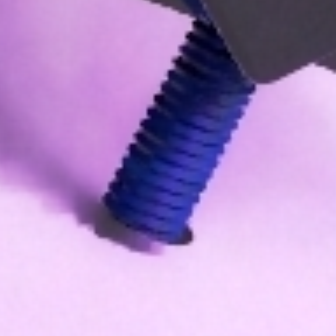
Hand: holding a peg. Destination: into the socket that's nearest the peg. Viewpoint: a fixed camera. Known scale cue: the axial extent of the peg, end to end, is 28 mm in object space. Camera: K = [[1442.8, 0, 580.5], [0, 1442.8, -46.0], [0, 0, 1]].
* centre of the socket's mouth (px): (149, 217)
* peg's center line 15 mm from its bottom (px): (215, 73)
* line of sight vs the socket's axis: 69°
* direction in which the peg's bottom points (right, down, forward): [-0.46, 0.89, 0.04]
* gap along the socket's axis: 1.9 mm
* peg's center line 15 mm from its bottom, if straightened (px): (219, 77)

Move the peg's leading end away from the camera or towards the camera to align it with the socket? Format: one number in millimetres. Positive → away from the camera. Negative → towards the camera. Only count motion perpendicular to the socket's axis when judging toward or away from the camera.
6.3

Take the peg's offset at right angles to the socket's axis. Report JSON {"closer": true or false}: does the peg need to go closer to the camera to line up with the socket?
{"closer": false}

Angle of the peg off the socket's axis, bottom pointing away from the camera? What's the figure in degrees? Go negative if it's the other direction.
-2

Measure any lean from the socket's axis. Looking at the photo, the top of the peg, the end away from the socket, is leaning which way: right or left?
left

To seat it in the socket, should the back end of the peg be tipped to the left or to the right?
right
